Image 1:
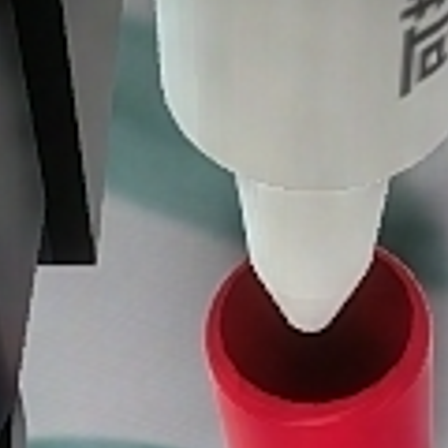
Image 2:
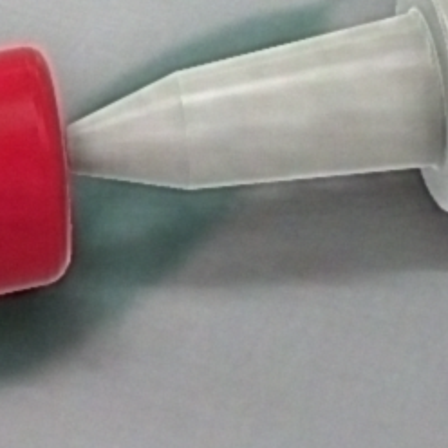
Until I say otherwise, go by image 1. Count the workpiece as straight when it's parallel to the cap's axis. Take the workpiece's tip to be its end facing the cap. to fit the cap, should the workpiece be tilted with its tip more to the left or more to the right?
right
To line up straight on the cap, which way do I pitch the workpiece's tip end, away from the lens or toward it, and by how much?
Toward the lens, 2°
